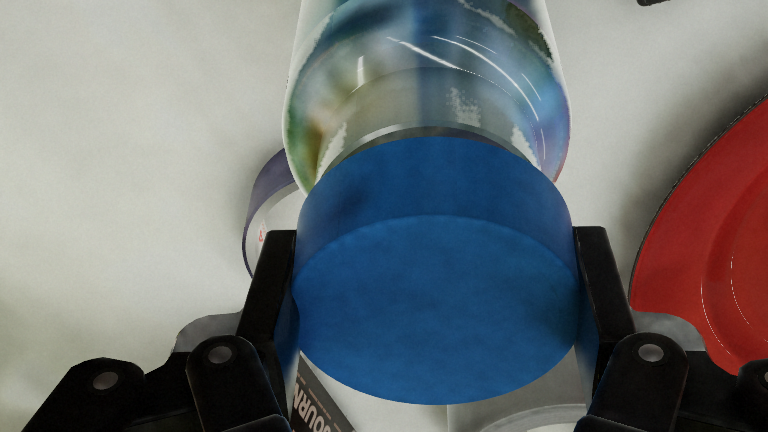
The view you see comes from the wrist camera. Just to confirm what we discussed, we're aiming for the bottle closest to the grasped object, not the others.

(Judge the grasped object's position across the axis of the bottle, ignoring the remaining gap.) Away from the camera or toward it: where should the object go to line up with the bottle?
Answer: Toward it

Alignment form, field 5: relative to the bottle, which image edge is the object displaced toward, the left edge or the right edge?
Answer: Right edge

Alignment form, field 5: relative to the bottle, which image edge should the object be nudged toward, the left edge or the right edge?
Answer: Left edge

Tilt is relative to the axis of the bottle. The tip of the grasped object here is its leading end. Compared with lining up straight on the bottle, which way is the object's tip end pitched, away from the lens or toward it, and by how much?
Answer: Toward the lens, 3°
